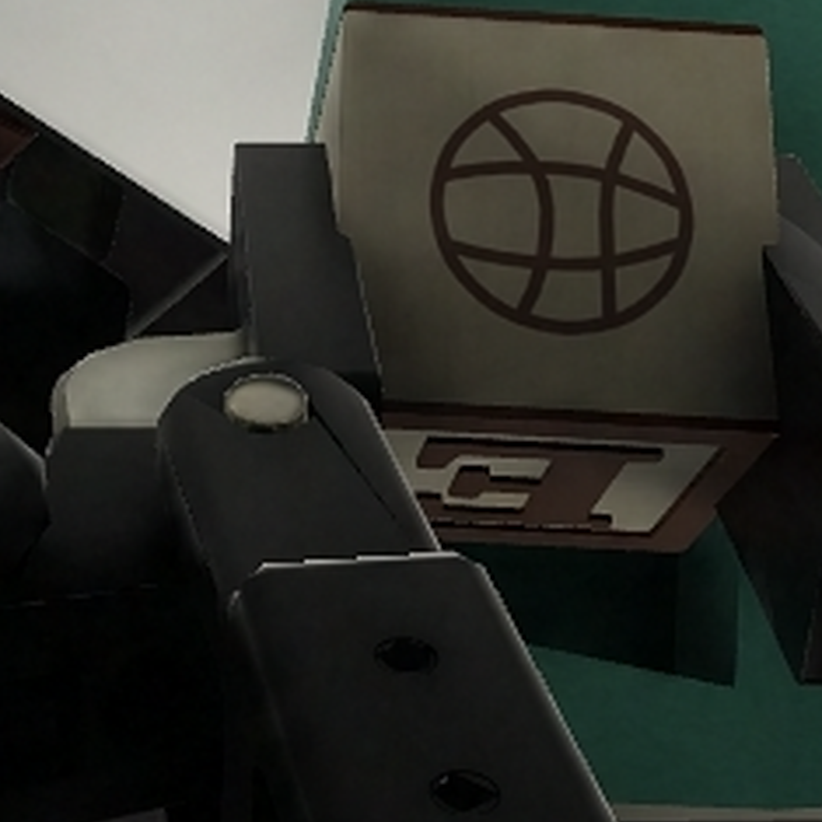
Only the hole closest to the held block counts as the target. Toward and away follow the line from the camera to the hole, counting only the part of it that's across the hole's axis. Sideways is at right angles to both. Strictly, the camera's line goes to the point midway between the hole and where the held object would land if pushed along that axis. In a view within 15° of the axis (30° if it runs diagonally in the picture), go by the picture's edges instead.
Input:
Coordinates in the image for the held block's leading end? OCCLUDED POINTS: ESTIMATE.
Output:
x=489, y=357
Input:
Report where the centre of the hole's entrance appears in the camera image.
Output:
x=556, y=477
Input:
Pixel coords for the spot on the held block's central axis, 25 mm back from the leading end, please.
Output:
x=548, y=234
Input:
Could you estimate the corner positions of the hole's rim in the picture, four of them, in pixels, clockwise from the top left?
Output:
x=393, y=285, x=744, y=361, x=735, y=688, x=348, y=606
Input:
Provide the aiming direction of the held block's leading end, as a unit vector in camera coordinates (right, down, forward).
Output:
[-0.07, 0.41, 0.91]
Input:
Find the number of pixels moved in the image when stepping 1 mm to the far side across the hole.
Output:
10.3
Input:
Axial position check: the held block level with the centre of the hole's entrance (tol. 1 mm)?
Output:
No
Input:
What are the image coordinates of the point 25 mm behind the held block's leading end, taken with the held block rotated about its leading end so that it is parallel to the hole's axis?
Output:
x=573, y=165
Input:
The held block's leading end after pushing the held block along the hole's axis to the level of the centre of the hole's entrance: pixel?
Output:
x=453, y=438
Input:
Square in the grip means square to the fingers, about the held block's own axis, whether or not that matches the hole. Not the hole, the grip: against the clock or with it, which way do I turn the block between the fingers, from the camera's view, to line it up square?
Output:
against
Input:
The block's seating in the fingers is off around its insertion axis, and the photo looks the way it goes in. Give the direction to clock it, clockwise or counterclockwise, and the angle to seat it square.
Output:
counterclockwise, 2.7°
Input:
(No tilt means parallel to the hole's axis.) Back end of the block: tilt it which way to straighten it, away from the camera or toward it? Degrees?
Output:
Away from the camera, 13.7°
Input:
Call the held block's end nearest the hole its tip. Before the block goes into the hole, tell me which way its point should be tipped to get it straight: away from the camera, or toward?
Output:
Toward
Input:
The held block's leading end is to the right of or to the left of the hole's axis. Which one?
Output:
Left
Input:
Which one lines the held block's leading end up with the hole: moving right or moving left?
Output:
Right
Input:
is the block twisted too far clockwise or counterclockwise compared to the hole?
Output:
counterclockwise
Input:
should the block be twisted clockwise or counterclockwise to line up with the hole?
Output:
clockwise
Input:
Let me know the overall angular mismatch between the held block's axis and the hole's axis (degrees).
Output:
13.8 degrees
